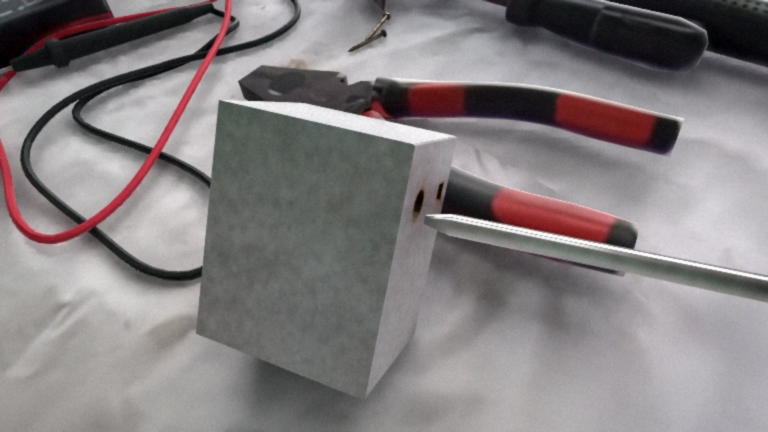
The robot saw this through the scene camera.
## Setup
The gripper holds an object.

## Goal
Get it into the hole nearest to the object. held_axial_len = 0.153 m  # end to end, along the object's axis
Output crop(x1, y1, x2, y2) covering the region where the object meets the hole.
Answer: crop(360, 130, 530, 300)
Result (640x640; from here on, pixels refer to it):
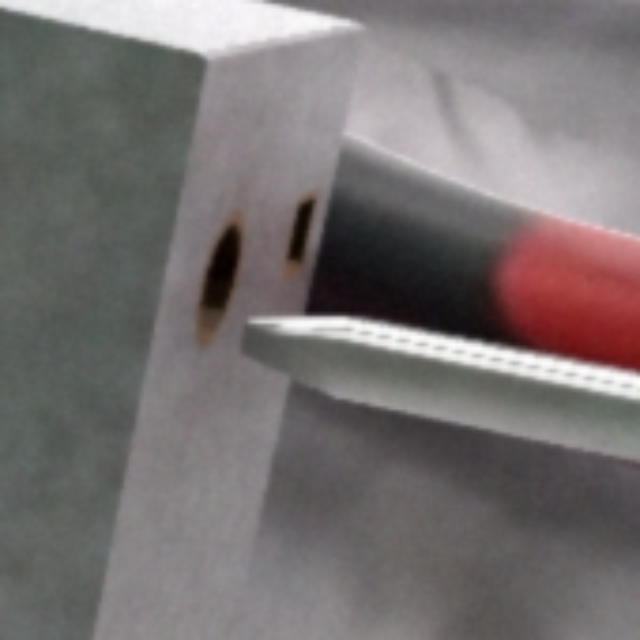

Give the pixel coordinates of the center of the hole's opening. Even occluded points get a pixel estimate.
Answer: (220, 279)

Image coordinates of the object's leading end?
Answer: (247, 336)

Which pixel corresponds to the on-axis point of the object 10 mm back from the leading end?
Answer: (406, 369)

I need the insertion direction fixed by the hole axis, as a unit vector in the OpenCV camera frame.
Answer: [-0.92, -0.25, 0.30]

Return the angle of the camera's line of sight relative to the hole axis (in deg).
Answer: 76.0

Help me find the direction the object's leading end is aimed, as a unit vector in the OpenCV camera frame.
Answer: [-0.92, -0.19, 0.35]

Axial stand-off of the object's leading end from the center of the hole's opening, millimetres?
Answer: 3 mm

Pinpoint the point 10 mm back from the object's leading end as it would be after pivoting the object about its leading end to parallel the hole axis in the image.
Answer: (405, 379)

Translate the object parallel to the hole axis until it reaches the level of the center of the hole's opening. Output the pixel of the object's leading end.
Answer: (206, 325)
